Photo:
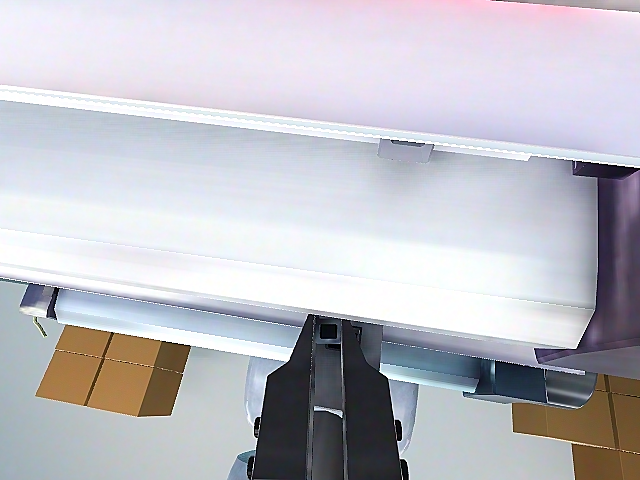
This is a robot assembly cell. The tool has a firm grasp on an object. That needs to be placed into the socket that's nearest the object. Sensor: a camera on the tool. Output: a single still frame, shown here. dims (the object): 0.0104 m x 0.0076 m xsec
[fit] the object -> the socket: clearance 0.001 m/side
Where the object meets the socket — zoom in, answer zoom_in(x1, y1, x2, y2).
zoom_in(250, 280, 370, 400)
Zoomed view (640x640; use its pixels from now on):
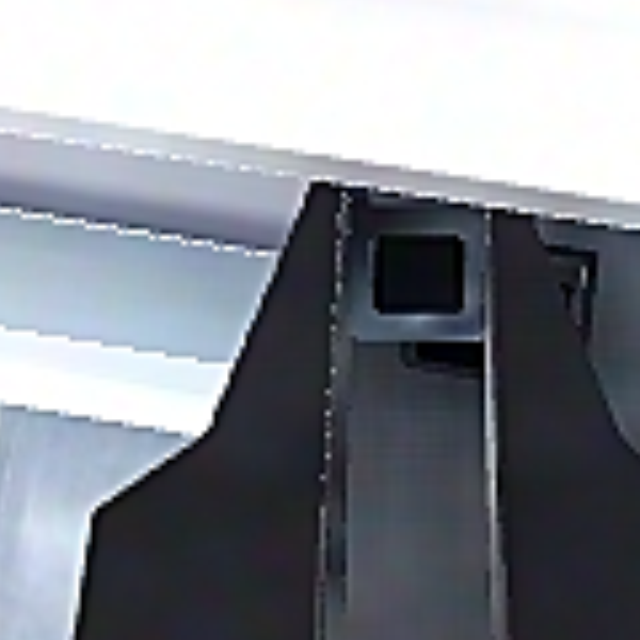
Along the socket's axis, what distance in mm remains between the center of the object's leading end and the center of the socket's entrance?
Can't tell exactly from nearly end-on: roughly 2 to 18 mm. A look from the side would settle it.
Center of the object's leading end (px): [419, 294]
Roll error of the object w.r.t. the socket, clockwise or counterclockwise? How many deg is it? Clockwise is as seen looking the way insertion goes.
8.9 degrees counterclockwise
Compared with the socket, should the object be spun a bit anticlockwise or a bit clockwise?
clockwise
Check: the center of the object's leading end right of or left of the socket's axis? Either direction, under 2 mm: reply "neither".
Left
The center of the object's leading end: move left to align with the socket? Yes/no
No
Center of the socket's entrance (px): [499, 308]
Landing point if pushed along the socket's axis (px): [418, 319]
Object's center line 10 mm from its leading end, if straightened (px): [420, 269]
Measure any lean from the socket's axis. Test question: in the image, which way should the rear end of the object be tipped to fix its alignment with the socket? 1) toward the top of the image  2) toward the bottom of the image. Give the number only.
2
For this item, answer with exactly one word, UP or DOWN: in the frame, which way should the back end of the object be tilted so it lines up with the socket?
DOWN
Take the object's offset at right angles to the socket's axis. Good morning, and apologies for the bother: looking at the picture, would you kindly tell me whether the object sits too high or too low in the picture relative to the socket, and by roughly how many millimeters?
Too low, by 0.8 mm
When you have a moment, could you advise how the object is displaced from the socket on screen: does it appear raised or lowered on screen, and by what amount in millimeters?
Lowered, 0.8 mm
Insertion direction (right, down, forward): [0.01, 0.41, 0.91]
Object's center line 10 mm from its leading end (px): [417, 224]
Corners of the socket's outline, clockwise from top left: [429, 234], [586, 259], [571, 385], [410, 358]
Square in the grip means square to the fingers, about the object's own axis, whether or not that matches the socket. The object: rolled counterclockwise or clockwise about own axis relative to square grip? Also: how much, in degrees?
0.3 degrees counterclockwise
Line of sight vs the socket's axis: 9.7 degrees
